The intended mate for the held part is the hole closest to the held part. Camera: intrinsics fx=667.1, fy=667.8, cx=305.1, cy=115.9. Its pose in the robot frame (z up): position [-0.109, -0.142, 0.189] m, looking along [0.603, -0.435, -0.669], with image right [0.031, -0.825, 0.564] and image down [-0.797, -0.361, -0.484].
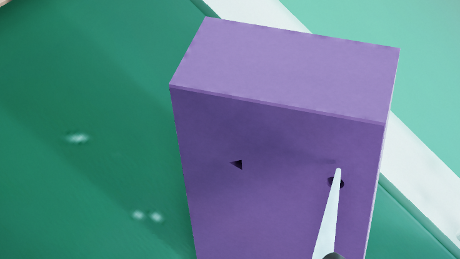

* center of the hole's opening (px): (335, 182)
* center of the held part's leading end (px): (338, 169)
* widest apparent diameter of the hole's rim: 19 px
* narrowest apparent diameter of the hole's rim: 12 px
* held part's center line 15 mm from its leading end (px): (330, 213)
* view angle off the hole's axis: 51.4°
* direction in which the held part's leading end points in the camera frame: [0.17, -0.66, 0.73]
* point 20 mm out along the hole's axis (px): (320, 241)
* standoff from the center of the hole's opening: 3.0 mm
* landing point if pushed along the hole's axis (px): (340, 161)
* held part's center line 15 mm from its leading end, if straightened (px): (327, 214)
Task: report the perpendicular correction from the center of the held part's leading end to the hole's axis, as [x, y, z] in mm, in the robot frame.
[-1.0, -4.3, -8.4]
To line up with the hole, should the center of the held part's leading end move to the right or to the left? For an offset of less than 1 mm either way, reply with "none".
none
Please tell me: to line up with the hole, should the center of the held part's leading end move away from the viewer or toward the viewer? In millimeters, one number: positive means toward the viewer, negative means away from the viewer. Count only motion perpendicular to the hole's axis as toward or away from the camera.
-9.5
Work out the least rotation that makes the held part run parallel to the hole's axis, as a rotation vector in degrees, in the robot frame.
[-1, -4, 0]
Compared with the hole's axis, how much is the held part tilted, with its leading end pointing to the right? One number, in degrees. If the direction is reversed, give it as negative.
-2.5
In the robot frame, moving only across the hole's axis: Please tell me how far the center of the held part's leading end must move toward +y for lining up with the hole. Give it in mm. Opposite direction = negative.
-4.3
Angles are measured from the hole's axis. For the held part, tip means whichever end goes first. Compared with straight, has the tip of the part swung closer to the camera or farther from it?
farther
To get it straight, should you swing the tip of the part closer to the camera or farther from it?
closer
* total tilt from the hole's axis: 4.5°
